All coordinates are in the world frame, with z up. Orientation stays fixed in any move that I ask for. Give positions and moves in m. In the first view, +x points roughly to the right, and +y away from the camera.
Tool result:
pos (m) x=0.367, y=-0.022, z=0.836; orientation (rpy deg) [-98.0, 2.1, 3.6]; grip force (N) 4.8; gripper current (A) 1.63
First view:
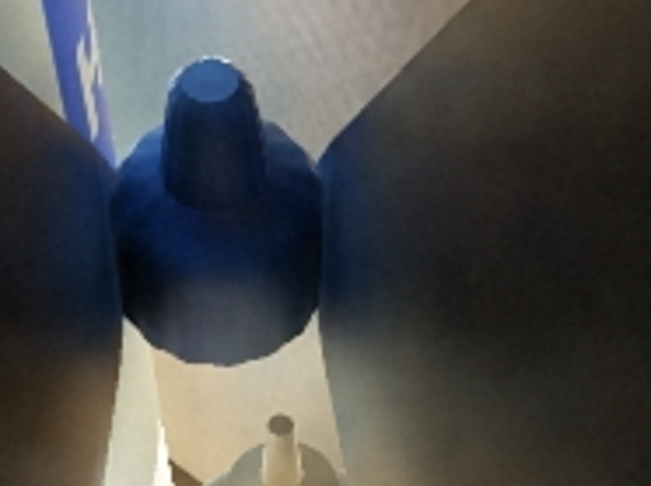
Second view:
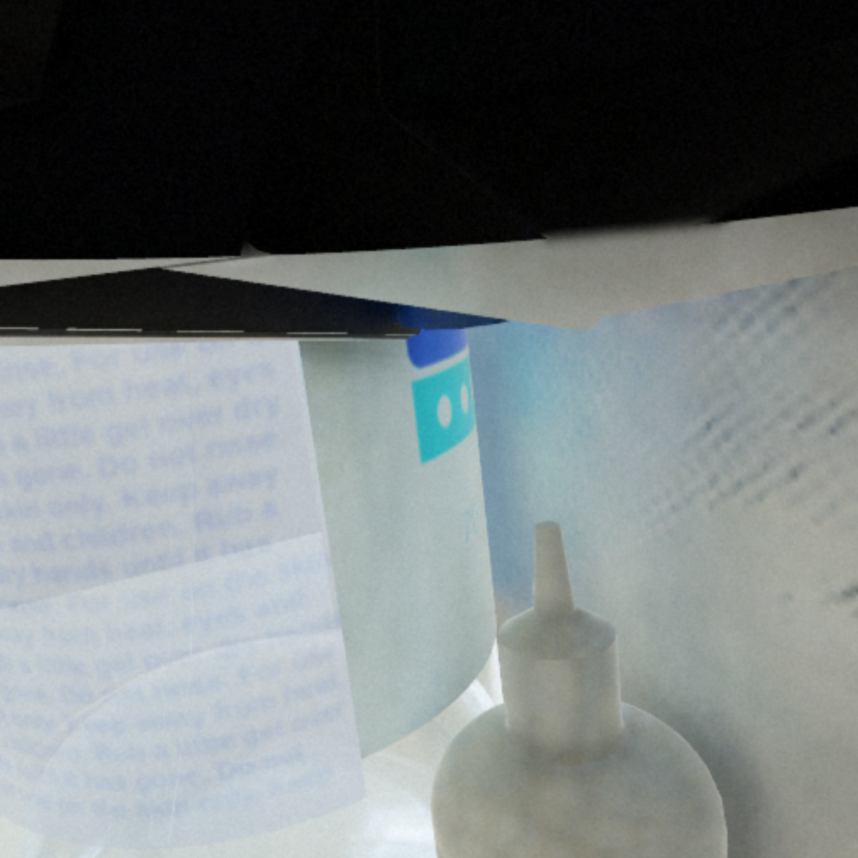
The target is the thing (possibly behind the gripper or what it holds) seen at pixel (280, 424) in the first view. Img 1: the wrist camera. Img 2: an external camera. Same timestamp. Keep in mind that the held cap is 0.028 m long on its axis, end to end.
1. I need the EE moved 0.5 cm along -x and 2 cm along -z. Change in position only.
x=-0.005, y=0.000, z=-0.020

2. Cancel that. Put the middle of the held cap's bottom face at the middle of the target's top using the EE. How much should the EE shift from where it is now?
x=0.005, y=0.001, z=-0.027
